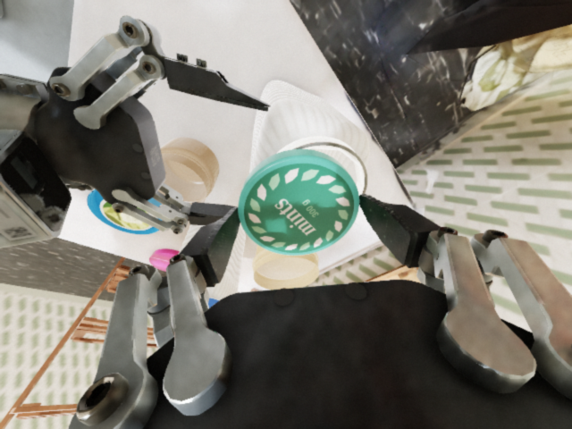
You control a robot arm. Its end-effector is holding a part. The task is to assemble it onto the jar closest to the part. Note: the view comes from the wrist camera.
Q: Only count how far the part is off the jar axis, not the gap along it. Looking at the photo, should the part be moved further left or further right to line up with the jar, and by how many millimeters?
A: Further right, 15.0 mm

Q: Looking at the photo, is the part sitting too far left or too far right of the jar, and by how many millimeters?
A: Too far left, 15.0 mm

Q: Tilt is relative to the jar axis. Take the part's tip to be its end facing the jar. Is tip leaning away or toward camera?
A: away
